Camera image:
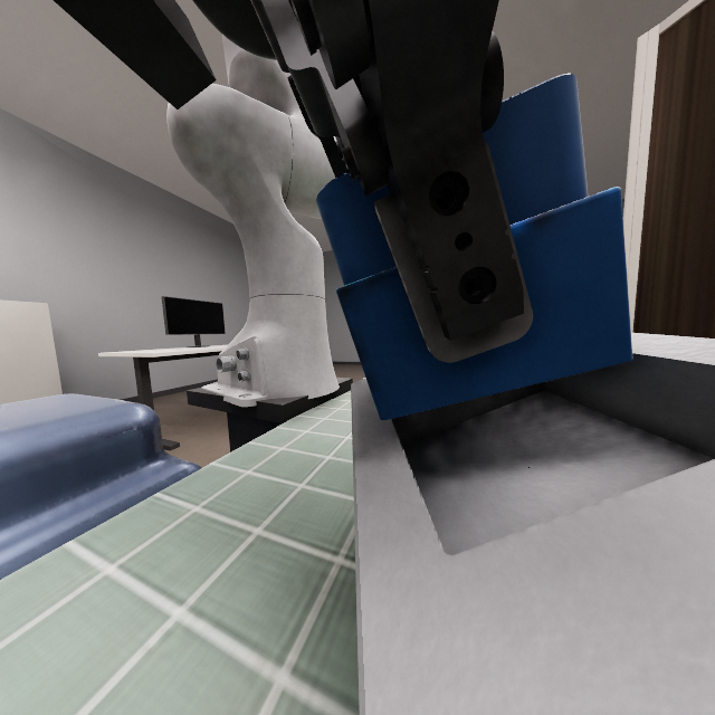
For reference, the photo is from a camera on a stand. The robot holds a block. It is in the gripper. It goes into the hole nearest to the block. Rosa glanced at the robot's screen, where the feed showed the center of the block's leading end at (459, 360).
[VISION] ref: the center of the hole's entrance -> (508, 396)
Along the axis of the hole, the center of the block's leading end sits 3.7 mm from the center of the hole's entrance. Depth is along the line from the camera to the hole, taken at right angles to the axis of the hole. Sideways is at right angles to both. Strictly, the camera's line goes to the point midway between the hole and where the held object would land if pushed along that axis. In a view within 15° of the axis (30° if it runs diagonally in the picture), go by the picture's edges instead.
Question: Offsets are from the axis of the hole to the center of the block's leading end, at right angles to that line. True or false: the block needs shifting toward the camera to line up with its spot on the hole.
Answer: True
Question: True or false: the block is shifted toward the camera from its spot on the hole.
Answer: False
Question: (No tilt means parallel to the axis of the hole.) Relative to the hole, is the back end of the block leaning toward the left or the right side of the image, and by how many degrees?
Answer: Toward the right side, 4 degrees
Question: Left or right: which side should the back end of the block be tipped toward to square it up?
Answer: Left
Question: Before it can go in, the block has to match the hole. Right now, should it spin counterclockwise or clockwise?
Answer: counterclockwise
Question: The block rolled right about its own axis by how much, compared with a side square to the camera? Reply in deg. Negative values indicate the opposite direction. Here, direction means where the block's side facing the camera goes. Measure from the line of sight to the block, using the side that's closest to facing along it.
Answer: 12
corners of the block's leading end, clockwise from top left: (382, 360), (505, 325), (637, 360), (380, 422)
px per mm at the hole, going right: 4.2
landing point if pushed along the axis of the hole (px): (462, 369)
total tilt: 4 deg
